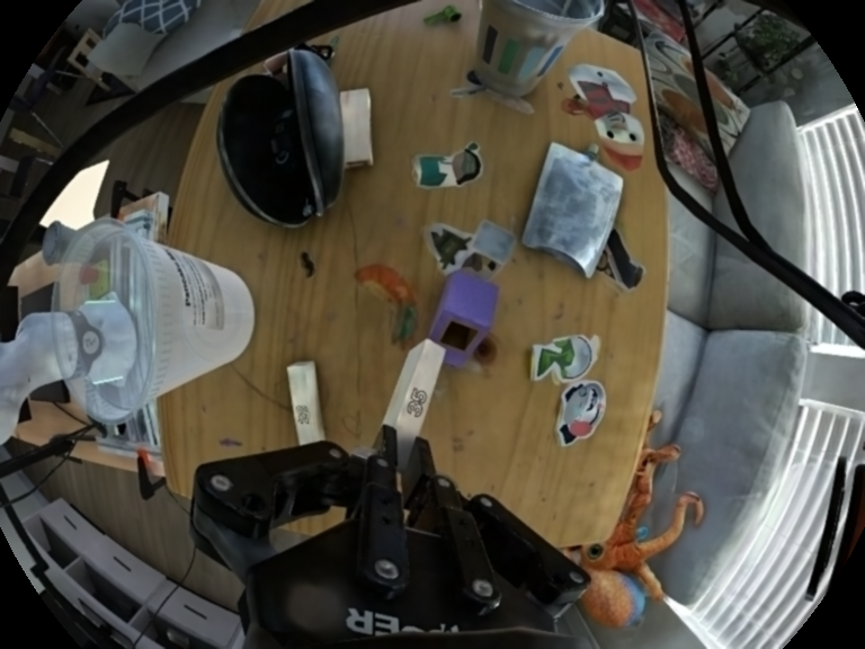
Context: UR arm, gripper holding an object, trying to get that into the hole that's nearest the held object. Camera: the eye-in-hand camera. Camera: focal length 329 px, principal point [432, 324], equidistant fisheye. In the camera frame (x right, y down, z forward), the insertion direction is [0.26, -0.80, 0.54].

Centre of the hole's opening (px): [458, 336]
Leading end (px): [427, 349]
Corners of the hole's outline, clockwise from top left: [451, 320], [478, 331], [464, 350], [439, 341]
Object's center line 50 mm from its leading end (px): [400, 426]
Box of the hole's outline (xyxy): [439, 320, 478, 350]
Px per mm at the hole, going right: 1.6
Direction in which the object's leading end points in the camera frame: [0.28, -0.80, 0.53]
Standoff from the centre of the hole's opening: 15.6 mm
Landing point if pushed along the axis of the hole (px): [434, 328]
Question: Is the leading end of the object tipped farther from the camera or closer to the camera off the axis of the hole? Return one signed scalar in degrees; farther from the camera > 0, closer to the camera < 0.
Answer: -1
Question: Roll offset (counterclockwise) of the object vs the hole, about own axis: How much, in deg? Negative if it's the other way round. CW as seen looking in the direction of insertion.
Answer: -16
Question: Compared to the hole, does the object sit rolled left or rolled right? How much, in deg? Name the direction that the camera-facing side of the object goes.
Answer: Right, 16°
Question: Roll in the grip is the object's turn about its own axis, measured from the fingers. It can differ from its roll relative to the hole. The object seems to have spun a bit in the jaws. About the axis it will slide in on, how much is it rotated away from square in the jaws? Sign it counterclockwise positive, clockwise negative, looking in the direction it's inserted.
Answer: -8°
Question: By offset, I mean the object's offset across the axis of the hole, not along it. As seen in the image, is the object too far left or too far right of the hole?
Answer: Too far left
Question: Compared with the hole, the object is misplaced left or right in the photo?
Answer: Left
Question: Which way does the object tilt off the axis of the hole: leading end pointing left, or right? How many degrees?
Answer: Right, 1°
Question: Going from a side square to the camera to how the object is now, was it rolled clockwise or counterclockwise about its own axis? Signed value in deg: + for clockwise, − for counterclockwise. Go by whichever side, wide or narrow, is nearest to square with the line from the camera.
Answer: +20
